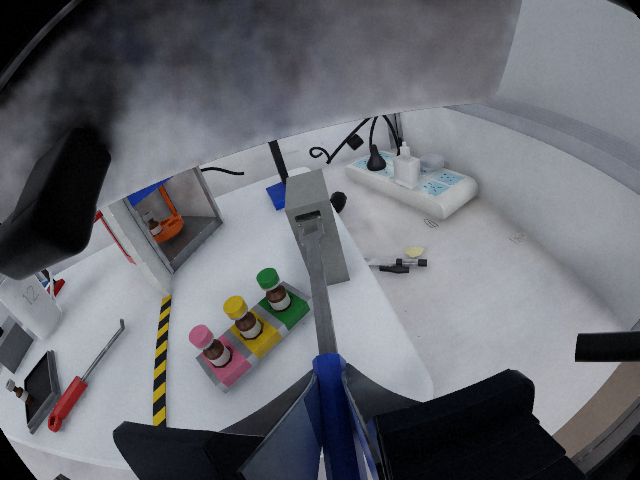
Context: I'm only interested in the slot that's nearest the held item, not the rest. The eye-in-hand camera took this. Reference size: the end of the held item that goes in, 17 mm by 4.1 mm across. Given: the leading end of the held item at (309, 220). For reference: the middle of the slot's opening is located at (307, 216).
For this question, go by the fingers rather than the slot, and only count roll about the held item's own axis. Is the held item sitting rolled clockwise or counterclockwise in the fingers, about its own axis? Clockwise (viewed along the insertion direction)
Counterclockwise
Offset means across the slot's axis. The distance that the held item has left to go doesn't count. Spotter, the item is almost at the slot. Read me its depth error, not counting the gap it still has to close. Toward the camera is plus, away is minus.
+2.2 mm
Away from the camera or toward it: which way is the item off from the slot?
toward
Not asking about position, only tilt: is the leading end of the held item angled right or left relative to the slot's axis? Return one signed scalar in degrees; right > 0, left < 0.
-1
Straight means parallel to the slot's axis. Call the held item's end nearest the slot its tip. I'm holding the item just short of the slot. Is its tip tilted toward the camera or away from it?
Toward the camera.
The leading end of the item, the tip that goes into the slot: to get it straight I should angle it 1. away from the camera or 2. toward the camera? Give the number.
1
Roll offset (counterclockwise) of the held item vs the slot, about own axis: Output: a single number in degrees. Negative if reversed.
9
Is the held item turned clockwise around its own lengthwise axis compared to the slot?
No
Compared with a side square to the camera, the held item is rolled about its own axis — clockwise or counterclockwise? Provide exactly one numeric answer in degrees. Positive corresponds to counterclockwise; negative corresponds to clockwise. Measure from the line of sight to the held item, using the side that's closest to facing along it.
18
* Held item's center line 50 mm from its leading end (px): (317, 277)
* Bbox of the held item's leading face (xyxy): [296, 214, 321, 227]
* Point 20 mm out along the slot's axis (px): (309, 232)
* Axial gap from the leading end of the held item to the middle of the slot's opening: 9.3 mm
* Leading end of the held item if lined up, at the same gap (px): (308, 223)
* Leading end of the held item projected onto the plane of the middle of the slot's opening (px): (308, 213)
